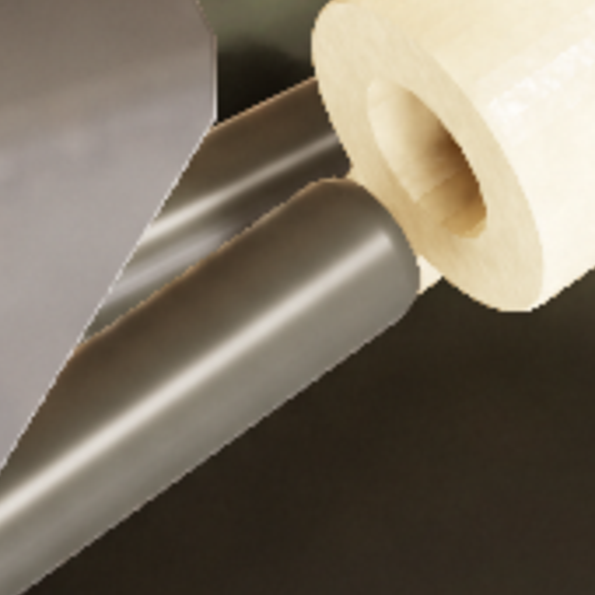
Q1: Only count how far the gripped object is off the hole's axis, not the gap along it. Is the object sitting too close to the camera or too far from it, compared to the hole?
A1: Too close
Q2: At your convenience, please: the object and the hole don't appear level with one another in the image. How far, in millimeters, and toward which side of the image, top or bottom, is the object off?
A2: Toward the bottom, 3.0 mm
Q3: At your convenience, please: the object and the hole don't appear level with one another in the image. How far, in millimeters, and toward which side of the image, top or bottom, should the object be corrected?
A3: Toward the top, 3.0 mm
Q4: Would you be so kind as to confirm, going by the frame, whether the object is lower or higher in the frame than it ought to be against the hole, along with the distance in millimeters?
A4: Lower, 3.0 mm
